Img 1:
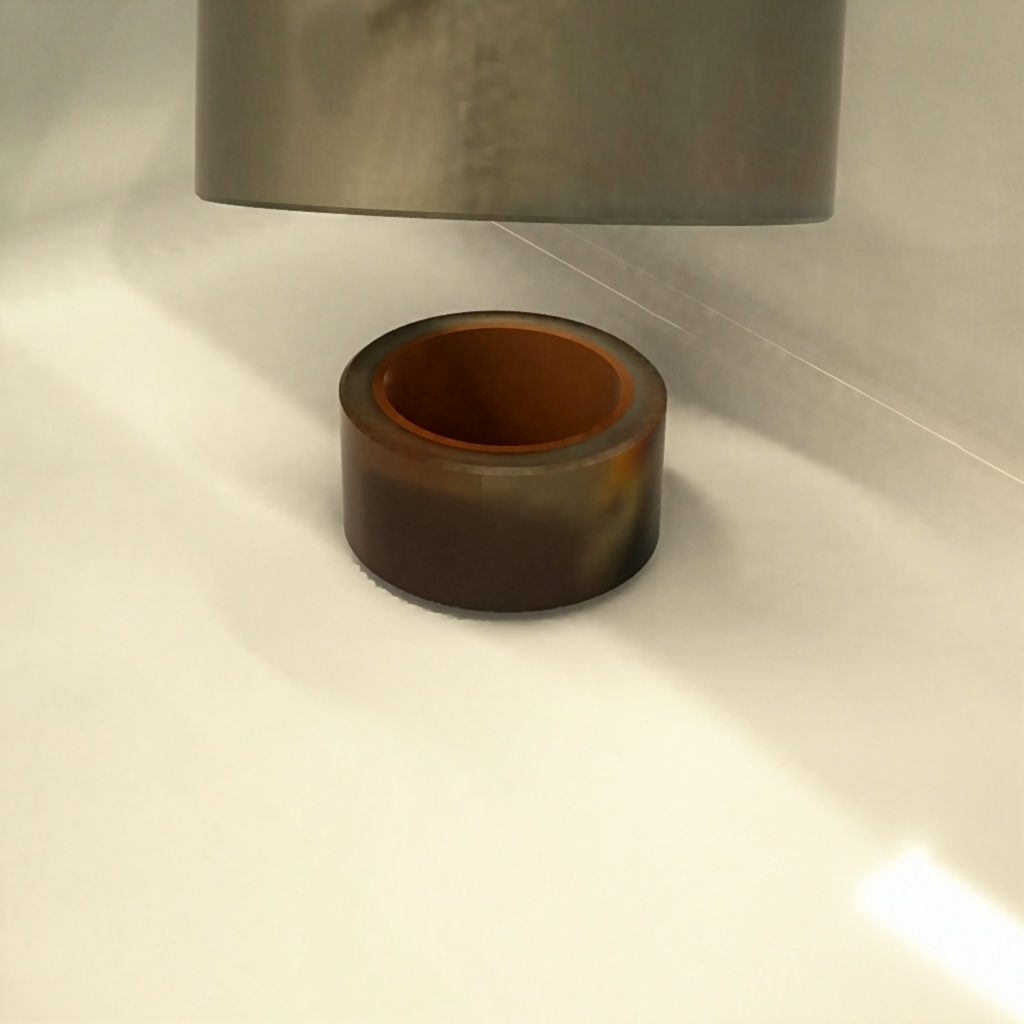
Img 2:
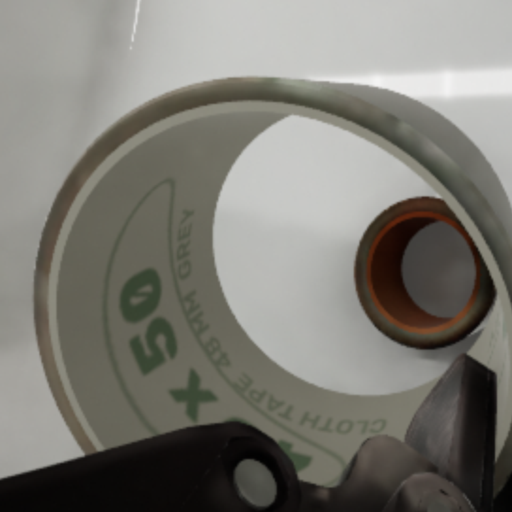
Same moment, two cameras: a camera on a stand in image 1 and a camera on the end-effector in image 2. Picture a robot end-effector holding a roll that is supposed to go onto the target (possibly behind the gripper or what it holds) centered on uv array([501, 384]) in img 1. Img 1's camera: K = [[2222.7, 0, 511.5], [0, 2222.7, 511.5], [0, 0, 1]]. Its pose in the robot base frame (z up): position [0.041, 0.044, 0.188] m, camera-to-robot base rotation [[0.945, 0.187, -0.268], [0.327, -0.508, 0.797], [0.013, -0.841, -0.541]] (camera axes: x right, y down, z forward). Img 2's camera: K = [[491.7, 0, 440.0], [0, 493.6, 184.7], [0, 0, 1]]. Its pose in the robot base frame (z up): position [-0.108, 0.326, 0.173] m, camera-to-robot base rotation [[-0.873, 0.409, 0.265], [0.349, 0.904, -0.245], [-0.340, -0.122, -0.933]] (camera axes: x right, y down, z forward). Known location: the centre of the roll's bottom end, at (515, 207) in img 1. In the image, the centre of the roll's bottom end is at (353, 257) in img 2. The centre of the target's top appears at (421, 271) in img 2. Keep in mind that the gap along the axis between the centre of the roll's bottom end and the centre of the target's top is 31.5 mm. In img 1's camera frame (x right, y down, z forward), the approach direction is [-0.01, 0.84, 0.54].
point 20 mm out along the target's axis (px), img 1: (503, 260)
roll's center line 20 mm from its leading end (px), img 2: (329, 287)
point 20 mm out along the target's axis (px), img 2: (393, 274)
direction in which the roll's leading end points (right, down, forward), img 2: [0.09, -0.18, 0.98]
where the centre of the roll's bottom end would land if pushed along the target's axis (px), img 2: (403, 256)
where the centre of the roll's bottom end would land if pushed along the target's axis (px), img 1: (512, 410)
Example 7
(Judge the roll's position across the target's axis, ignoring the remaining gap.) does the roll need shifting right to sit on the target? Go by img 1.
no
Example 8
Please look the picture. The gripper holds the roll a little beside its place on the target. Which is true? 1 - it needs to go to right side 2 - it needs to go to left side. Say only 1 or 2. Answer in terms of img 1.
2
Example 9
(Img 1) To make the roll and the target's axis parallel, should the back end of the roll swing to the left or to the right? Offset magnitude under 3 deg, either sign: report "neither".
neither
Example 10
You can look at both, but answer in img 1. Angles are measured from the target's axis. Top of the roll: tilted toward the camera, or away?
Away
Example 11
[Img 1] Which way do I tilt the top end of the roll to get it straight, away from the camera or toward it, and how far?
Toward the camera, 23 degrees
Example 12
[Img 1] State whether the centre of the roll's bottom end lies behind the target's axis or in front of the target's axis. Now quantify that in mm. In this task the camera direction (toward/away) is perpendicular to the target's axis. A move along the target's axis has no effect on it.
7 mm in front
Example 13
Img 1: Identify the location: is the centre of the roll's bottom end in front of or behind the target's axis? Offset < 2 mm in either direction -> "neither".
in front
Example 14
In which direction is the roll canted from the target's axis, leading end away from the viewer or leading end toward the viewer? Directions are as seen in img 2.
away
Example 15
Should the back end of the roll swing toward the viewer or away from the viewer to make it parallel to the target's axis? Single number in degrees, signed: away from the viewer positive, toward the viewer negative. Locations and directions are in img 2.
13
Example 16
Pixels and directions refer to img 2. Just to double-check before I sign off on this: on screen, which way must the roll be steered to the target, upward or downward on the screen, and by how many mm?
Downward, 5 mm
